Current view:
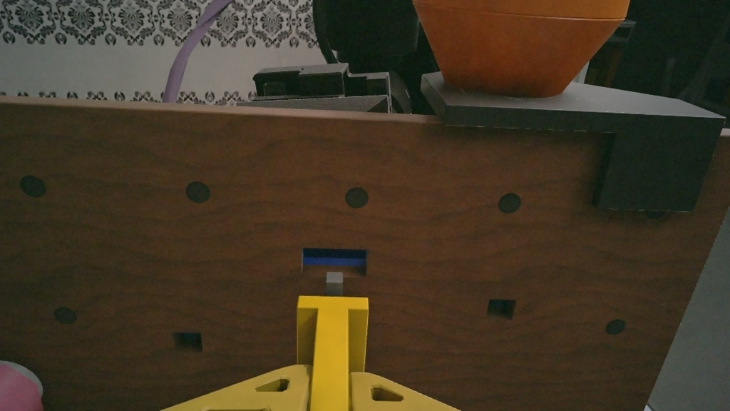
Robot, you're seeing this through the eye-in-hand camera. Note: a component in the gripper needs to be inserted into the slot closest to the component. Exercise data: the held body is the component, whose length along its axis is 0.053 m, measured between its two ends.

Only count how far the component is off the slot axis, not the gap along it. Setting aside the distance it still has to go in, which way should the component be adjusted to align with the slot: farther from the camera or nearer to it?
Farther
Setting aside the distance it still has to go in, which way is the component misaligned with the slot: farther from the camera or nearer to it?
Nearer
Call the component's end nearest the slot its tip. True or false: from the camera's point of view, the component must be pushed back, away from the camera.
True
